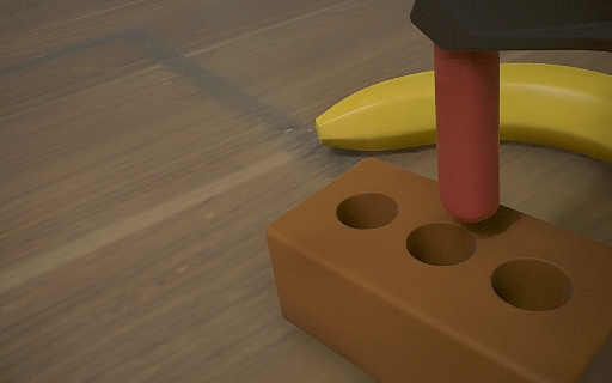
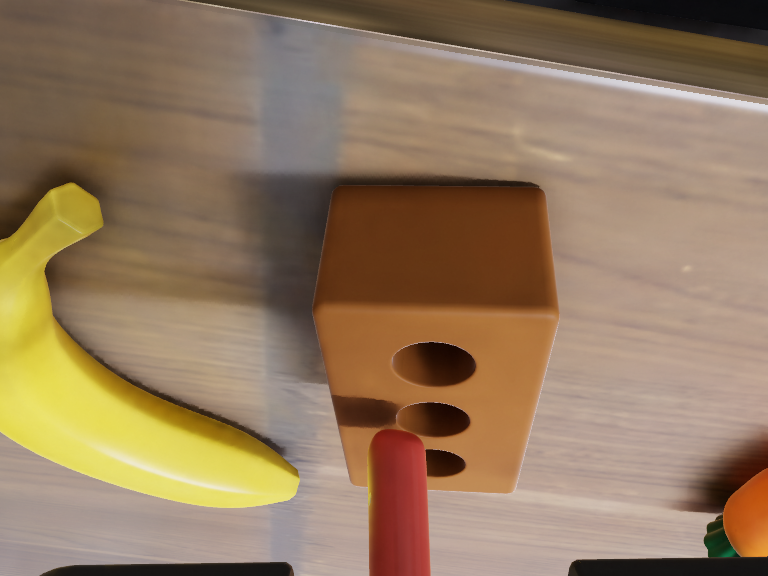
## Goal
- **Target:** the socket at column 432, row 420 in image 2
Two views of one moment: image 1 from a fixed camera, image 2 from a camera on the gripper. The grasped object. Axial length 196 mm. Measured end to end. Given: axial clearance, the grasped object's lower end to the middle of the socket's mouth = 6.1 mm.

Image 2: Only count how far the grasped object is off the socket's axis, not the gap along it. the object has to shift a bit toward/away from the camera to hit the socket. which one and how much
away, 2.6 mm

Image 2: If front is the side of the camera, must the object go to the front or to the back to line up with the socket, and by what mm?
To the back, 2.6 mm.

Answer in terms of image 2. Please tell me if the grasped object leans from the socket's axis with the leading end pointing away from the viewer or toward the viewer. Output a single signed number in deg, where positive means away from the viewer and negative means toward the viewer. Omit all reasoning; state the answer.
1

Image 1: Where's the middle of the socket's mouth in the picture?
(441, 242)

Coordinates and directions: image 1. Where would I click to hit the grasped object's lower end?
(468, 213)

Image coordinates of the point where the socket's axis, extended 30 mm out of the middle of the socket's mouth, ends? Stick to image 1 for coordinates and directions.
(442, 154)

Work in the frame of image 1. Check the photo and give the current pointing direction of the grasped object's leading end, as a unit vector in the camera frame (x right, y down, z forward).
[0.11, 0.81, 0.58]

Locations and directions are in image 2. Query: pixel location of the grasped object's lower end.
(395, 434)

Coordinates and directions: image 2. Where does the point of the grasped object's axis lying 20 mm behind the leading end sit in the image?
(391, 508)

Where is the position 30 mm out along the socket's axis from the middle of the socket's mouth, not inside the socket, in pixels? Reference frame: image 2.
(429, 531)

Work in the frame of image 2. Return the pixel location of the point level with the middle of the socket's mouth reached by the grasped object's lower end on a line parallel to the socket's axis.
(397, 414)

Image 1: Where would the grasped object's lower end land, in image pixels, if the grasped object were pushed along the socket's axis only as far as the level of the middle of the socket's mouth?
(468, 230)

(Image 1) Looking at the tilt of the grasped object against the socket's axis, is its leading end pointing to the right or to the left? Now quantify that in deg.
0 deg

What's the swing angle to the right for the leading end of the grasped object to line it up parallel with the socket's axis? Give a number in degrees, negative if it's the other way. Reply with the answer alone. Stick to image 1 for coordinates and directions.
0
